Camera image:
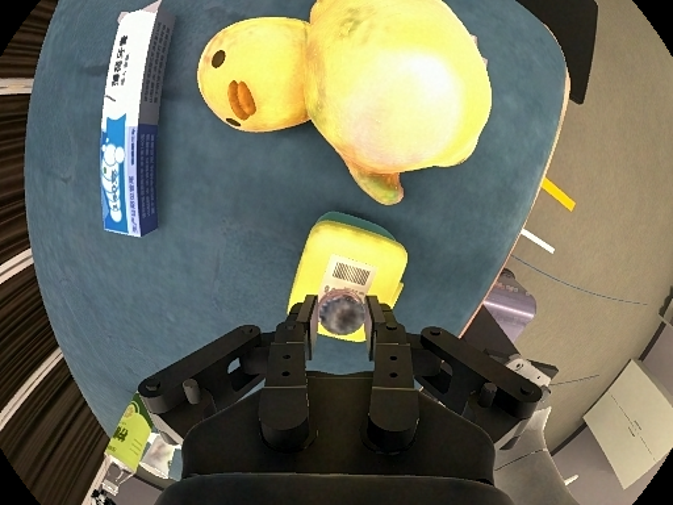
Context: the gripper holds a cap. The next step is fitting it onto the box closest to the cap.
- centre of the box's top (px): (344, 293)
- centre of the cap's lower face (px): (341, 309)
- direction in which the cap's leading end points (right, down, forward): [0.03, -0.30, 0.95]
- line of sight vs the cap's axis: 30°
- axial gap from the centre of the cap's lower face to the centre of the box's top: 29 mm
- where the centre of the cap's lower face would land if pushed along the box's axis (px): (341, 285)
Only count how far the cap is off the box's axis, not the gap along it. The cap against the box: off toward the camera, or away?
toward the camera
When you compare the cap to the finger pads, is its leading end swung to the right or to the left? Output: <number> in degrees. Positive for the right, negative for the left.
0
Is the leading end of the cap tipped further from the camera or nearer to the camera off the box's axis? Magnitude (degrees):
further, 5°
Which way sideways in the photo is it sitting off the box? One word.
left
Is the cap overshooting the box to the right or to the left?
left
